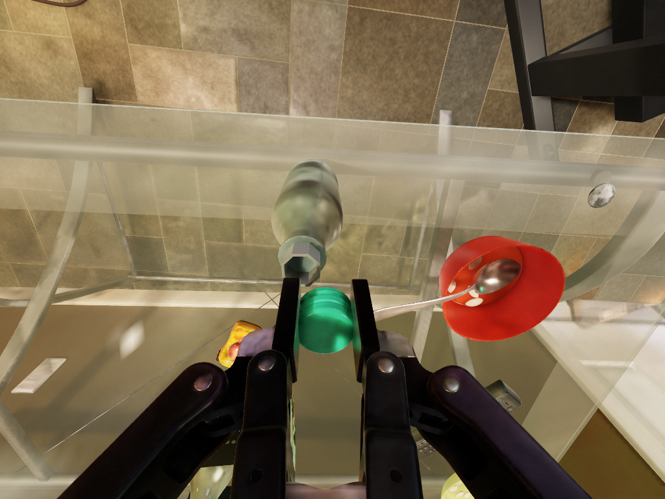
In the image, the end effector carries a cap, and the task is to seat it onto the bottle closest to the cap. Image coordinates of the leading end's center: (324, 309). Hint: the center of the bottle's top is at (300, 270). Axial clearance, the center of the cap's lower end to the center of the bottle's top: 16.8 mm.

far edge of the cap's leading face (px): (322, 330)

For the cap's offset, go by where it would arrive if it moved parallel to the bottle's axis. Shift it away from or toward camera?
Toward

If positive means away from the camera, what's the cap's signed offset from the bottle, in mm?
+10 mm
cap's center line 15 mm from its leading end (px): (325, 332)
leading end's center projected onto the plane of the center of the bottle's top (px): (324, 288)
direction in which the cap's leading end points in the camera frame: [-0.05, -0.47, 0.88]
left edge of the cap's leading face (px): (296, 308)
